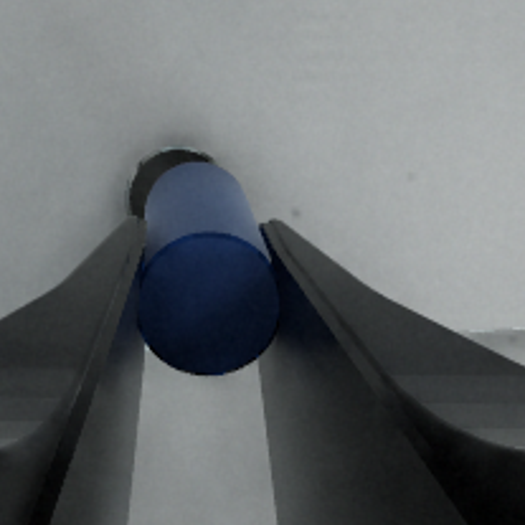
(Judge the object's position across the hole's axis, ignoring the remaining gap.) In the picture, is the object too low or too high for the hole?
It's too low in the picture.
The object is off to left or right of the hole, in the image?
Right
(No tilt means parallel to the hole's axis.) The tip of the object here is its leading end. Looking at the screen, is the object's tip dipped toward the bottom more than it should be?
No
